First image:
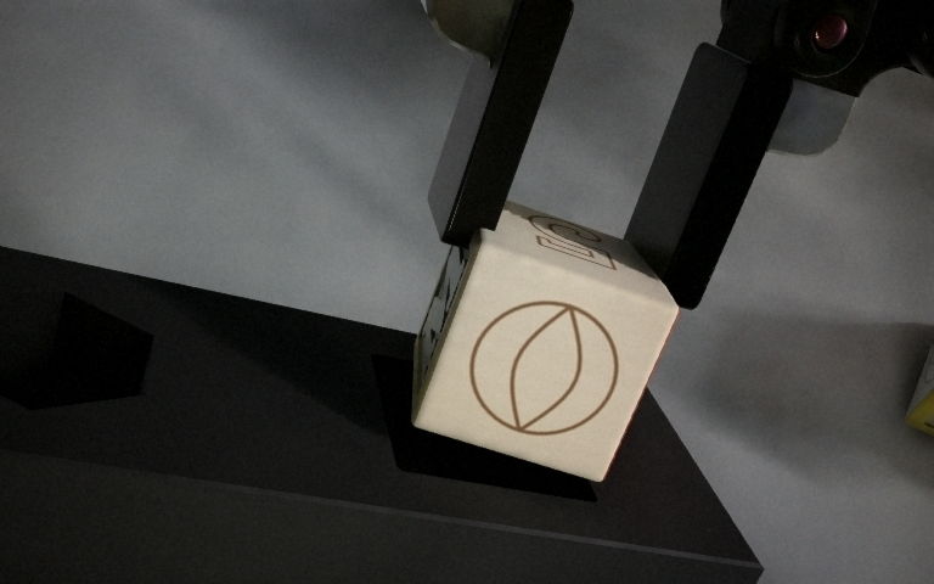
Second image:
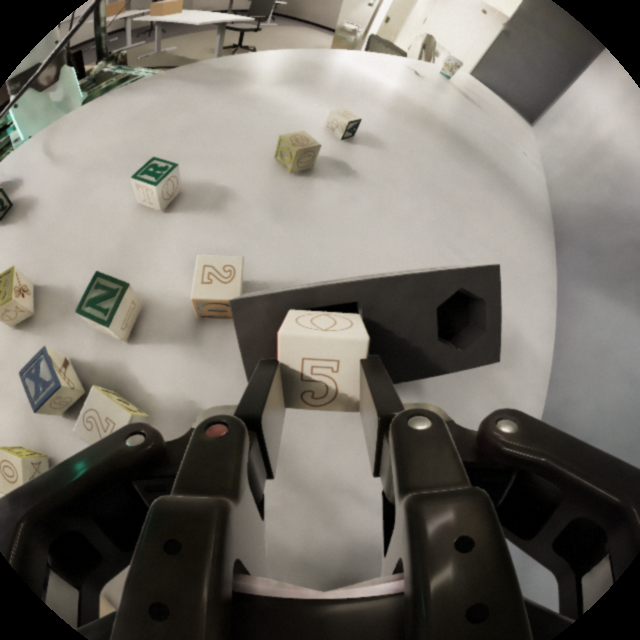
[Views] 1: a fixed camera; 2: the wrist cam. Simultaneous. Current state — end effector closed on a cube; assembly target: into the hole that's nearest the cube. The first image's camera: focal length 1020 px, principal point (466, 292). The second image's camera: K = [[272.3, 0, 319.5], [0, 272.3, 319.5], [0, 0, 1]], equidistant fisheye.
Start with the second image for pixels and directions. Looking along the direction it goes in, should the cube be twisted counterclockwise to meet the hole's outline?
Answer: Yes.
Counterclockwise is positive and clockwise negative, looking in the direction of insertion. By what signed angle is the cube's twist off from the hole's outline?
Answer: -12°
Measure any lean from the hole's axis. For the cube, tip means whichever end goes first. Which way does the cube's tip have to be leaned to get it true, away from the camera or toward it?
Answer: Away
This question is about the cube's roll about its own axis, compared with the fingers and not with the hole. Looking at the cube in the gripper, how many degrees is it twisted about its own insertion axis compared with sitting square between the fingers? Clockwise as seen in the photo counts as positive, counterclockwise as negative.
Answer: 6°
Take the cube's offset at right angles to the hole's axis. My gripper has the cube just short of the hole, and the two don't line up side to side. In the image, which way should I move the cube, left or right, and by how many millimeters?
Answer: Right, 2.7 mm
